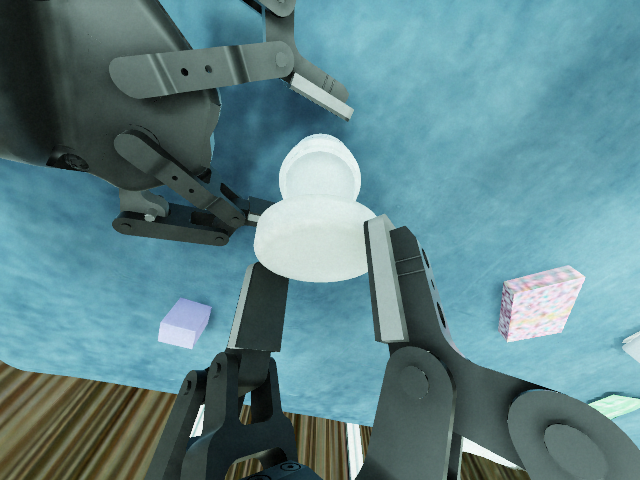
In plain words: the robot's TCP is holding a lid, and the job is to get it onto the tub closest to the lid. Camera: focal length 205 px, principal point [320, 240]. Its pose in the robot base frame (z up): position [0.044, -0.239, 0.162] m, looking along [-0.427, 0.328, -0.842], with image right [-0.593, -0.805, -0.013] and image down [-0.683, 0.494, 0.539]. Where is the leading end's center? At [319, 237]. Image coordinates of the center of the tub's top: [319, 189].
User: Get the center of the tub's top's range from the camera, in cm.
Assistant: 11.9 cm

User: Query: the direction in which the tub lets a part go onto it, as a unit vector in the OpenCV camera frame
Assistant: [0.01, -0.54, 0.84]

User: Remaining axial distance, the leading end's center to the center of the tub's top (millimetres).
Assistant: 32.9 mm

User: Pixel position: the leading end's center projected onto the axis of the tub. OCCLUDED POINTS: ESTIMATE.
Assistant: [318, 214]

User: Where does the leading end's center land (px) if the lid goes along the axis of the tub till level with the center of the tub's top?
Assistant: [320, 207]

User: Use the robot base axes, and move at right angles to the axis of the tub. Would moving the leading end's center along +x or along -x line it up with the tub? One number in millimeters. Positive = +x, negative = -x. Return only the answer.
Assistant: 9.1

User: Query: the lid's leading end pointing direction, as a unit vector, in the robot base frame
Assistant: [0.34, -0.26, -0.91]

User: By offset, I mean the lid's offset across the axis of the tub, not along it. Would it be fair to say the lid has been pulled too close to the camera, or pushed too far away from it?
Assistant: pushed

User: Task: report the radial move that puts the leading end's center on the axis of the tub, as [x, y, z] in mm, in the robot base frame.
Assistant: [9.1, -6.4, 0.0]

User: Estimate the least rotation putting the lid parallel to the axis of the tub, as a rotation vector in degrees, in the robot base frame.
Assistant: [15, 20, 0]

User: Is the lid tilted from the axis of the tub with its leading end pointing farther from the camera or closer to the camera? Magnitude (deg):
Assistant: 25° closer

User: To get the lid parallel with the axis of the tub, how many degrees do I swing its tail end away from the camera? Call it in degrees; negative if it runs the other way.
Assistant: -25
